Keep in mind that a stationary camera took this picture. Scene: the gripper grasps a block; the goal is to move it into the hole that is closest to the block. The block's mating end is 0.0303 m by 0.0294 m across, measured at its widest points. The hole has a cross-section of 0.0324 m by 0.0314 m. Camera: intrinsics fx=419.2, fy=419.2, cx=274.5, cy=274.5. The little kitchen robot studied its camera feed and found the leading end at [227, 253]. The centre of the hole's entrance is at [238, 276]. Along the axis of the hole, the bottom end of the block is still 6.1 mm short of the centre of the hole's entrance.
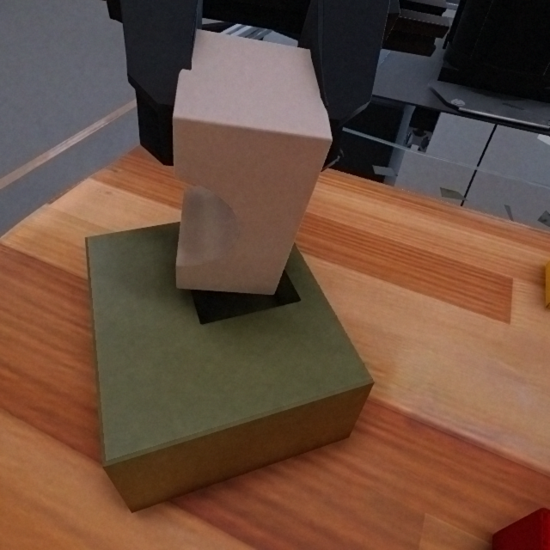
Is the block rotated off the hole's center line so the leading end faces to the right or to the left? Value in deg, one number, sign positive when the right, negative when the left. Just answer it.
-7

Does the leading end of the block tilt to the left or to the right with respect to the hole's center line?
left

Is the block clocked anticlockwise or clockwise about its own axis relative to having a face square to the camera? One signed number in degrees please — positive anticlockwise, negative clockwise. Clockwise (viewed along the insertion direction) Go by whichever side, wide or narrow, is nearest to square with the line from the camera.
7

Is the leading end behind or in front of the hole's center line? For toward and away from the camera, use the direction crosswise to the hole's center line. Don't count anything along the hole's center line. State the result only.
behind

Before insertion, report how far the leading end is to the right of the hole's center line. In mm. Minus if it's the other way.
-3.5

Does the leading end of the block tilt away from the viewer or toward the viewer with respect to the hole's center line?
away

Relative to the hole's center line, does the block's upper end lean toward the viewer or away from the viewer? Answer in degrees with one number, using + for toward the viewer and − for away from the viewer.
13

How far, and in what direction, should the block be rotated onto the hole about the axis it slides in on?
16 degrees counterclockwise

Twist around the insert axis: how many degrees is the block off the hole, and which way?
16°, clockwise
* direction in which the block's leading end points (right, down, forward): [-0.20, 0.51, 0.83]
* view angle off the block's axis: 35 degrees
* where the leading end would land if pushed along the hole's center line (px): [227, 266]
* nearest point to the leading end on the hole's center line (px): [238, 263]
